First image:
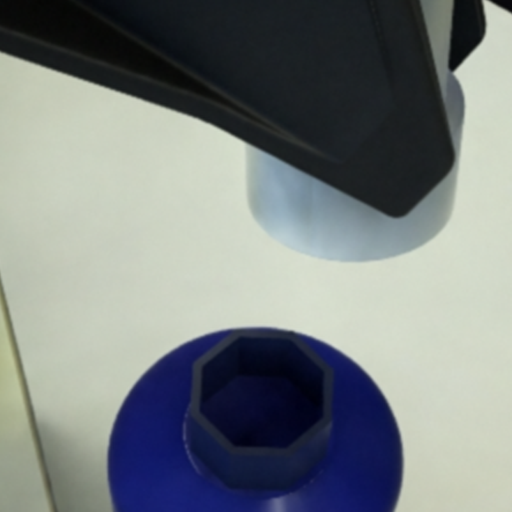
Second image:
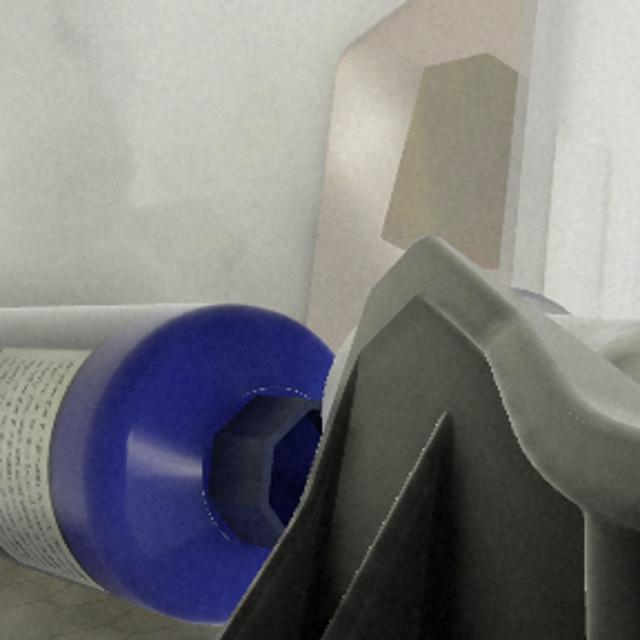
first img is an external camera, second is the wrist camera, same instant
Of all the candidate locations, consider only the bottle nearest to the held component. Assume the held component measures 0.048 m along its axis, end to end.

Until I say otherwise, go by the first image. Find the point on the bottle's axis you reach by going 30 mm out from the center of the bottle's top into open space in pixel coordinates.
(269, 295)
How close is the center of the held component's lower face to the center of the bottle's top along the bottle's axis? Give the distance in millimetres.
37.4 mm
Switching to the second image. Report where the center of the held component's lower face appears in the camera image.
(437, 411)
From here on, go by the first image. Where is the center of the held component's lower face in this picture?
(351, 194)
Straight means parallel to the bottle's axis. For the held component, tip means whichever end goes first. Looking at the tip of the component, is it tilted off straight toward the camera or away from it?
Toward
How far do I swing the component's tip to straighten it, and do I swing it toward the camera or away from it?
16°, away from the camera
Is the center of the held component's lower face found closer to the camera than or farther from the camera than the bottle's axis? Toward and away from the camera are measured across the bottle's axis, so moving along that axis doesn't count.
Farther
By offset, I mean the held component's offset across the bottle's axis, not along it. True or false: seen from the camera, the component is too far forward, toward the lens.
False
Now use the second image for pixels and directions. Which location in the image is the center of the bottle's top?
(327, 478)
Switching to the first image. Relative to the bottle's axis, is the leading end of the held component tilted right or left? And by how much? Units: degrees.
4° right
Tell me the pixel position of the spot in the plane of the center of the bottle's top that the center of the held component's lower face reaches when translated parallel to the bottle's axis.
(330, 325)
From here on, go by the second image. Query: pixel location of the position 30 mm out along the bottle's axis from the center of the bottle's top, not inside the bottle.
(466, 499)
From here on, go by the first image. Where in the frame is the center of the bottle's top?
(262, 391)
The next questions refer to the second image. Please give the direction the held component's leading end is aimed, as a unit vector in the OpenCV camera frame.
[-0.46, -0.04, 0.89]
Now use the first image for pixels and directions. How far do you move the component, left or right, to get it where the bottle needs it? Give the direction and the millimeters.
9.6 mm left
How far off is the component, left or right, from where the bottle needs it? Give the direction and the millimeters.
9.6 mm right
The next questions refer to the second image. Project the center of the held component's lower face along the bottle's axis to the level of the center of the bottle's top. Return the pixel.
(261, 397)
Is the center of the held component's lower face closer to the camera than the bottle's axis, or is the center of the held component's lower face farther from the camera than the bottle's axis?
Closer
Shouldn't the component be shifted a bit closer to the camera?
No
